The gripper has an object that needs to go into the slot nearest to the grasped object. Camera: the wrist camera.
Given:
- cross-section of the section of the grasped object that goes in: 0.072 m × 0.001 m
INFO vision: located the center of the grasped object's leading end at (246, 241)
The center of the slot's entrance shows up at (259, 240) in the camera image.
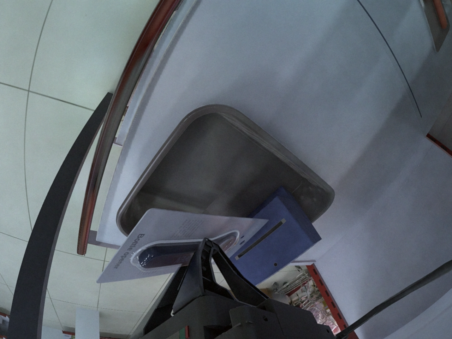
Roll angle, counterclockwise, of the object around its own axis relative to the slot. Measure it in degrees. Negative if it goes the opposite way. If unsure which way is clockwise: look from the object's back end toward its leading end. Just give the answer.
5.5
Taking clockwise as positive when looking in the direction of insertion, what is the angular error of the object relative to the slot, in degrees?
-5.5°
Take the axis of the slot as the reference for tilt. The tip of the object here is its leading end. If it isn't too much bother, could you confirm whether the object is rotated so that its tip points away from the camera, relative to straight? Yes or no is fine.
Yes
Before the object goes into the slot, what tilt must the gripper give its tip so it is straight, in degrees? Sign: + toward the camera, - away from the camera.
+4.2°
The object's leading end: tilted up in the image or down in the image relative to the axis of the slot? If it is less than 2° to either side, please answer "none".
none
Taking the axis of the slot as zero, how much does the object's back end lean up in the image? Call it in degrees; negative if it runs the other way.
0.2
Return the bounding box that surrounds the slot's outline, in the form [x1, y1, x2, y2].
[237, 220, 283, 258]
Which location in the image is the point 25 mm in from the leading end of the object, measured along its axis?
(236, 243)
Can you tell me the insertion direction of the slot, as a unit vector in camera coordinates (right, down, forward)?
[0.55, 0.19, 0.81]
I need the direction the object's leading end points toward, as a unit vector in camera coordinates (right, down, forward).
[0.49, 0.22, 0.84]
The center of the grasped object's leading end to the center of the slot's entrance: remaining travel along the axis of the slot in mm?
Can't tell exactly from this far: roughly 16 to 45 mm. A closer look would help.
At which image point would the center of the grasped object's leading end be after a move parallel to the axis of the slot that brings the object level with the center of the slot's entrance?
(258, 239)
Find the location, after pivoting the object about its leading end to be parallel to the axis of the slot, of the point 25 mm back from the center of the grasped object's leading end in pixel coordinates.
(234, 243)
